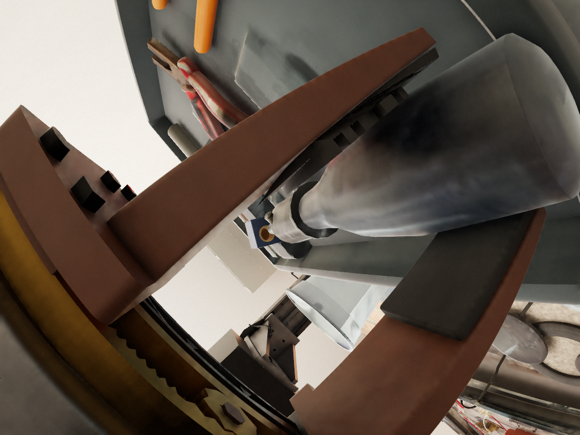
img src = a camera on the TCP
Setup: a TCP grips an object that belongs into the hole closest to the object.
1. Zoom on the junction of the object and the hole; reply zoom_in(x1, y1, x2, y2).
zoom_in(220, 180, 320, 280)
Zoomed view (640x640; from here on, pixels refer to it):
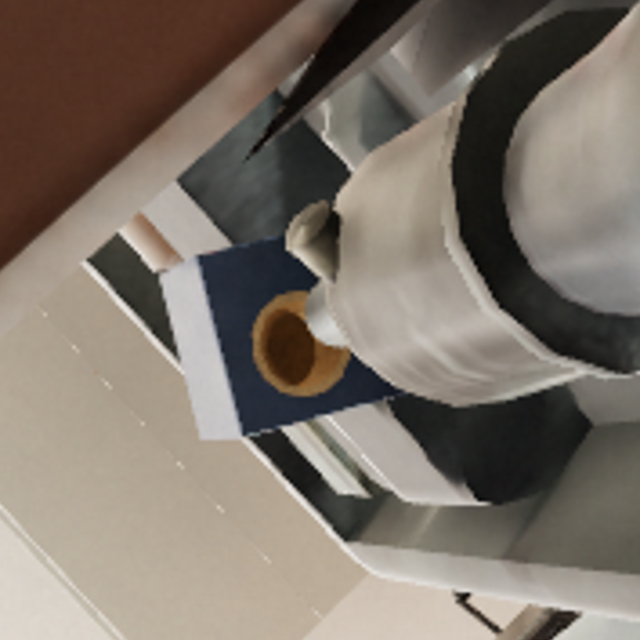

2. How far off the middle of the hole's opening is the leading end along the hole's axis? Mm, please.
Can't tell exactly when looking along the axis: about 0 to 7 mm. A side view would help.

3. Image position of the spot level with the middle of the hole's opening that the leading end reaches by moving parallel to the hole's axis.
[335, 312]

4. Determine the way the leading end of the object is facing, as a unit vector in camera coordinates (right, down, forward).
[-0.31, 0.13, 0.94]

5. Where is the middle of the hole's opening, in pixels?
[301, 343]

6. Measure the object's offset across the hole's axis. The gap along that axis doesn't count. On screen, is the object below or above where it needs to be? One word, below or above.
above

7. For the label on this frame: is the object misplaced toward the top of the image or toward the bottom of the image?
Top

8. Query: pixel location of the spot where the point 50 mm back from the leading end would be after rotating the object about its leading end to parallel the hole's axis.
[488, 267]

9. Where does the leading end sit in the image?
[337, 312]

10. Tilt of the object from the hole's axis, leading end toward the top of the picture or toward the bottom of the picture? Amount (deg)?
down, 1°

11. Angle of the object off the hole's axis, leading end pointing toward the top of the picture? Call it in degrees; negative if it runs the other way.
-1

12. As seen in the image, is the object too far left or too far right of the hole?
Too far right

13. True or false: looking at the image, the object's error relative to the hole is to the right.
True

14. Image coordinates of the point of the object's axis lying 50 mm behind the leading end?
[489, 255]
